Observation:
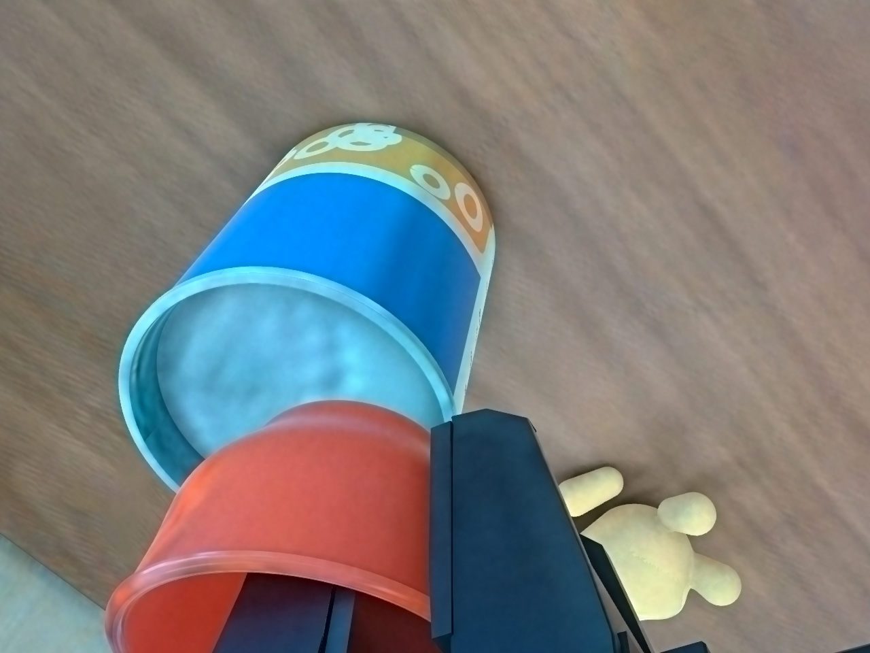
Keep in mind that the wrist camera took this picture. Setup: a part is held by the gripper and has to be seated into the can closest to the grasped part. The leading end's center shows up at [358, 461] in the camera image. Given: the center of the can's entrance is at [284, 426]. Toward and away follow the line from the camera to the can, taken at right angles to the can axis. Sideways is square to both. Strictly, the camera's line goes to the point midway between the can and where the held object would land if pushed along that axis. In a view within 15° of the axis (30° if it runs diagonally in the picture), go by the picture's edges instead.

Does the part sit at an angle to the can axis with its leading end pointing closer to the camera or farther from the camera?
Closer

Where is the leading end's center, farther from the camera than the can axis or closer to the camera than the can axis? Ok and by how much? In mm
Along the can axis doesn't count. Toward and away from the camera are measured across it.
Closer, 24 mm

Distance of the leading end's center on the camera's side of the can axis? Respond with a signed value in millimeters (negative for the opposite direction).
24

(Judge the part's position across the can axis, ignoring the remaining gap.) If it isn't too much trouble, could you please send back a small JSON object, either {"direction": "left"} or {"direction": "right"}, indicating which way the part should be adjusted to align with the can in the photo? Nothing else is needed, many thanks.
{"direction": "left"}

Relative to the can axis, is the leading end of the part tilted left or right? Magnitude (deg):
Left, 5 degrees

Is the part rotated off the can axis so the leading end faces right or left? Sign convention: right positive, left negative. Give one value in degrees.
-5

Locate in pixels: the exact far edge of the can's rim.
[245, 529]

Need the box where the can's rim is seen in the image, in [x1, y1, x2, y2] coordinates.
[128, 284, 445, 543]

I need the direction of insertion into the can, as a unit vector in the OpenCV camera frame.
[0.16, -0.53, 0.84]

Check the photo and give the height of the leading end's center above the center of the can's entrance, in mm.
27 mm

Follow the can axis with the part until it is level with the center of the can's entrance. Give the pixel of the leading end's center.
[394, 358]

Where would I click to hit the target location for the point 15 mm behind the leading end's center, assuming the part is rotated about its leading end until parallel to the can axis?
[331, 539]

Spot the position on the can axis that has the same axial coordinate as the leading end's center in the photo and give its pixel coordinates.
[233, 532]
